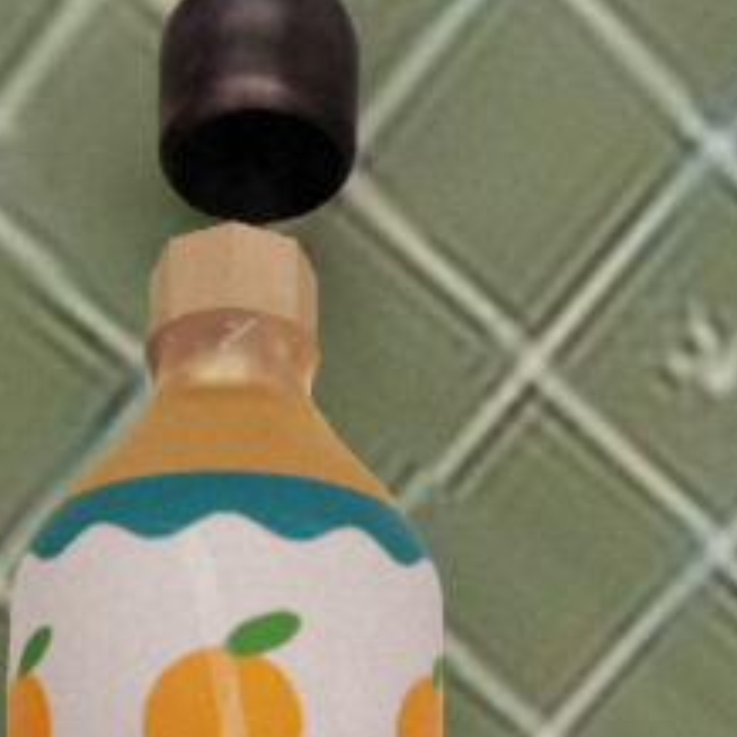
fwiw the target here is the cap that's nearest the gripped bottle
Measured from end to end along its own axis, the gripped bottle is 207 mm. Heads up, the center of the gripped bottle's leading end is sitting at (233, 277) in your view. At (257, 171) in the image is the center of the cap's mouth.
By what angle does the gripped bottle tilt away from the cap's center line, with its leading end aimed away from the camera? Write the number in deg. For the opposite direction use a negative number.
5
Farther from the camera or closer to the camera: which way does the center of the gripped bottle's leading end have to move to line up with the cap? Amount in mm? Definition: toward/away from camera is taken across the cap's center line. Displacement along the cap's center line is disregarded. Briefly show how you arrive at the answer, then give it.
Leading end at (233, 277), cap at (257, 171)
Gap along the axis ≈ 17.2 mm
Pushed straight in, it lands at (236, 150)
Its miss has a component of 20.7 px closer to the camera
Scale that way ≈ 4.35 px/mm
Offset = 20.7 / 4.35 = 4.8 mm
So: 4.8 mm farther
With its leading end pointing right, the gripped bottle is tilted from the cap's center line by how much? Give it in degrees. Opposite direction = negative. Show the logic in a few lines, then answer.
Leading end at (233, 277)
50 mm back along its center line: (225, 619)
If it were straight, that would be at (226, 625)
The difference has a component of 0.1 px left
At about 6.54 px/mm, that's 0.1 / 6.54 = 0.0 mm
Its rear end leans asin(0.0 / 50) = 0° that way
So: 0
